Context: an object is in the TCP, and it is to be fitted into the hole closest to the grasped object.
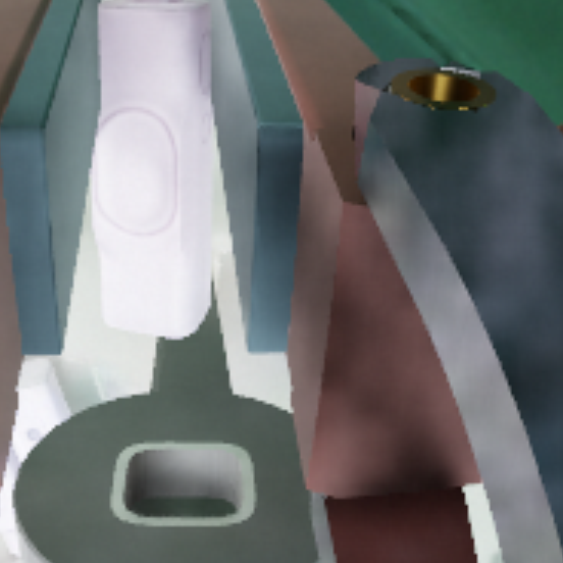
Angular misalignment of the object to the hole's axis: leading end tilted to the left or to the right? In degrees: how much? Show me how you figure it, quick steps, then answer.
Leading end at (157, 315)
30 mm back along its center line: (155, 117)
If it were straight, that would be at (153, 116)
The difference has a component of 1.5 px to the right
At about 7.56 px/mm, that's 1.5 / 7.56 = 0.2 mm
Its rear end leans asin(0.2 / 30) = 0° that way
Answer: 0°
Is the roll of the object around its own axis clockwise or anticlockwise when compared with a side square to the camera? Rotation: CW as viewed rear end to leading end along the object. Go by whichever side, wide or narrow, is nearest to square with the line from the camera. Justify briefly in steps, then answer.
Across its leading end, its midline runs from (112, 307) to (203, 323)
Square to the camera, that would run from (108, 315) to (205, 314)
So it's rolled about 21° clockwise
Answer: clockwise
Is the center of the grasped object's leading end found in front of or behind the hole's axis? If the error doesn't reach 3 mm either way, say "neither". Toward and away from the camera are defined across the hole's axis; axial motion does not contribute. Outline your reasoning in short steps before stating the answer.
Leading end at (157, 315), hole at (183, 482)
Gap along the axis ≈ 21.1 mm
Pushed straight in, it lands at (159, 430)
Its miss has a component of 51.9 px away from the viewer
Scale that way ≈ 4.09 px/mm
Offset = 51.9 / 4.09 = 12.7 mm
Answer: behind
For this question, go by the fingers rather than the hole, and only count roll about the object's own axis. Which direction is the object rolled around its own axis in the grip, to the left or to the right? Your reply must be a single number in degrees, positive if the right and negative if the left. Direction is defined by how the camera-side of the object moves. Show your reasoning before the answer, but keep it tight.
Across its leading end, its midline runs from (112, 307) to (203, 323)
Square in the fingers, that would run from (108, 315) to (205, 314)
So it's rolled about 20° to the left
Answer: -20
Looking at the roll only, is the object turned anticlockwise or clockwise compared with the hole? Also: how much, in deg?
18° clockwise
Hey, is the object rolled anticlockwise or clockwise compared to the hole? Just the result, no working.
clockwise
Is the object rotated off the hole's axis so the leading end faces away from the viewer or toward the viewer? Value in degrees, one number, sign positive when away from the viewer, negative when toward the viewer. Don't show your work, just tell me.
+1
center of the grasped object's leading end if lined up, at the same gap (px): (184, 362)
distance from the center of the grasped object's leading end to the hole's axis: 13.2 mm
